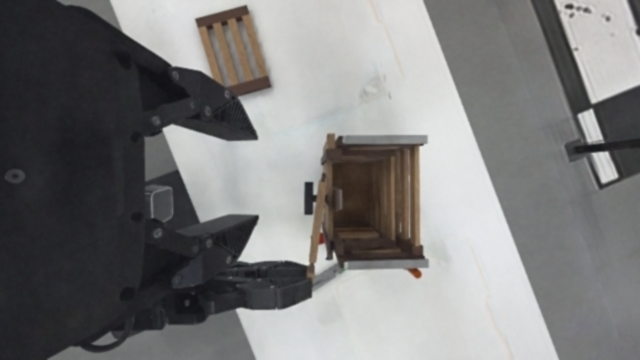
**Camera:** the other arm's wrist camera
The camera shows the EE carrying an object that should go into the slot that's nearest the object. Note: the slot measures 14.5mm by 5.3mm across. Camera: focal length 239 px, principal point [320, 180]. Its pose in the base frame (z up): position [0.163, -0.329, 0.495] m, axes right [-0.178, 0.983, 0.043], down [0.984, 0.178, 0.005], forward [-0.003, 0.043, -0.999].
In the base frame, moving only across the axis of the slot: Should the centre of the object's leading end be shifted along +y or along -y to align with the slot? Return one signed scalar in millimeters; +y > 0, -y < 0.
+9.6

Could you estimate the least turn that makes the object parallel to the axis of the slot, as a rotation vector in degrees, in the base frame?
[1, -7, 8]

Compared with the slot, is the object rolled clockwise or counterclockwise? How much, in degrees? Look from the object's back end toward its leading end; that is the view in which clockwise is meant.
Hard to tell from this view: probably between 12 deg clockwise and 35 deg counterclockwise. A closer look or another angle would help.

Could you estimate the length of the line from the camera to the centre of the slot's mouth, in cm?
30.2 cm

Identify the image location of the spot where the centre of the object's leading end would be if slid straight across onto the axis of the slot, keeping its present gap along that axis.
[331, 173]

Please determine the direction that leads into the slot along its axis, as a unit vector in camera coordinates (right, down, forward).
[-0.01, -1.00, -0.01]

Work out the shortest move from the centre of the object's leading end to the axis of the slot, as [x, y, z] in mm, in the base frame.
[-1.9, 9.6, -9.4]

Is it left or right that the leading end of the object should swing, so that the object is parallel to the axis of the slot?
left

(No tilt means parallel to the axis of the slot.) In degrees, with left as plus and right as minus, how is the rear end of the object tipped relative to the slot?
+8°

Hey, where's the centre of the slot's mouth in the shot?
[331, 159]

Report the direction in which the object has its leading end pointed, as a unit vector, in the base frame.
[-0.99, -0.06, 0.13]

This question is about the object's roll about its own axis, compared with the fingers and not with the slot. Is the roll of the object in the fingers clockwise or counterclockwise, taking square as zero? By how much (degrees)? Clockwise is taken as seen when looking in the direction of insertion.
Unclear from this view: probably between 33 deg clockwise and 14 deg counterclockwise. A closer look or another angle would help.

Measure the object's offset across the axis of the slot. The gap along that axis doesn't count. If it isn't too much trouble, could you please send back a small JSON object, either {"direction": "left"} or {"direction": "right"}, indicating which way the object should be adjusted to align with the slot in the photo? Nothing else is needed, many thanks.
{"direction": "right"}

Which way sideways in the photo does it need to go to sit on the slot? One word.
right

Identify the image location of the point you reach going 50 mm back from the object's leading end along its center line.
[318, 212]

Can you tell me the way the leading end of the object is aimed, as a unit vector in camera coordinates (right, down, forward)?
[0.13, -0.98, -0.13]

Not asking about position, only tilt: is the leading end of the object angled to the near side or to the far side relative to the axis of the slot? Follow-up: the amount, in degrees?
near side, 7 deg

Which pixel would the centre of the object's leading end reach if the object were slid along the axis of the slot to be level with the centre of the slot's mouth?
[323, 158]
